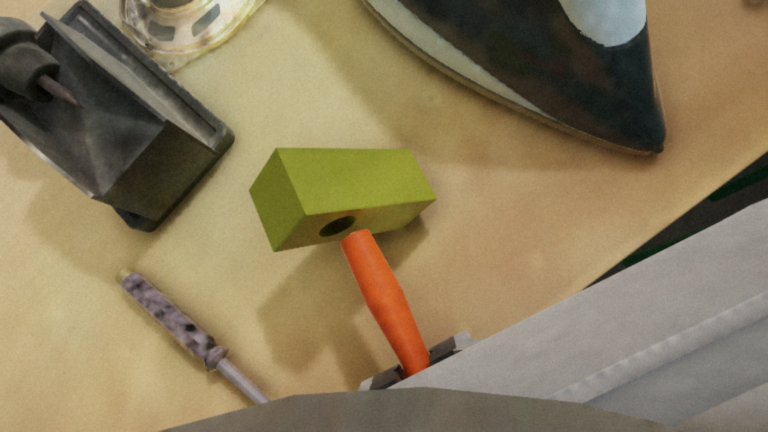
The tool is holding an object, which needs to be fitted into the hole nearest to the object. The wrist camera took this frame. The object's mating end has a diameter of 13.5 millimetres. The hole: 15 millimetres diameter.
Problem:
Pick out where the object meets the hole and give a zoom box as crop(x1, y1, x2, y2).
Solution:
crop(200, 150, 400, 350)
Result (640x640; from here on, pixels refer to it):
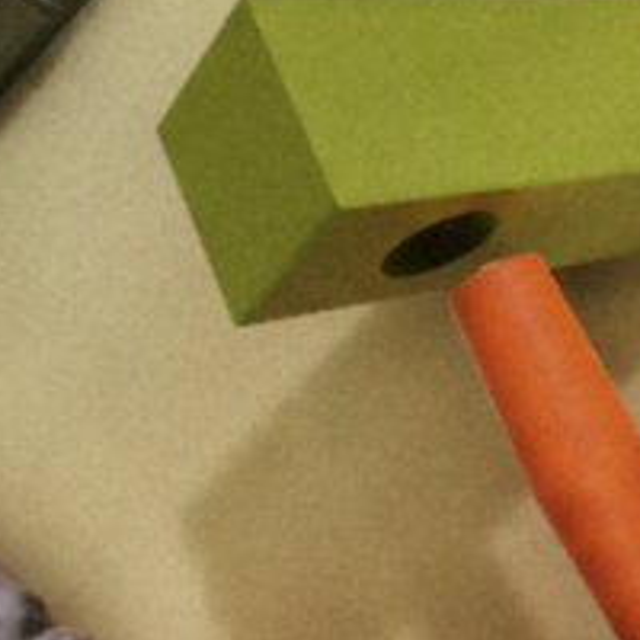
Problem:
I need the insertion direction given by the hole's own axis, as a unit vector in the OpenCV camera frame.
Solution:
[-0.43, -0.85, 0.30]
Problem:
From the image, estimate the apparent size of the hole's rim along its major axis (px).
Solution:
130
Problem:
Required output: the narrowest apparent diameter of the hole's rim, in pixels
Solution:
43
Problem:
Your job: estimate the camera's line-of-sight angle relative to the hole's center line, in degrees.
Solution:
70.8
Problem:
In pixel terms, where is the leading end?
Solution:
(487, 263)
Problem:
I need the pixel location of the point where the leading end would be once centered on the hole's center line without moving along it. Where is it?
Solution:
(456, 278)
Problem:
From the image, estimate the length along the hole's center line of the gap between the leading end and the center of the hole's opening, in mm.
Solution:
4.6
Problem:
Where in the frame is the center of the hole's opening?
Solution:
(440, 244)
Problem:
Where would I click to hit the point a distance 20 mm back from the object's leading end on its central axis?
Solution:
(564, 418)
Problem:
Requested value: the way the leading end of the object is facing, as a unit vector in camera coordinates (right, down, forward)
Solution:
[-0.45, -0.86, 0.25]
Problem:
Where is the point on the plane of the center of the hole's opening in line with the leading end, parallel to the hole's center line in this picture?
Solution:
(470, 229)
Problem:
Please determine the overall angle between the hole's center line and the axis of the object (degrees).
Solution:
3.6
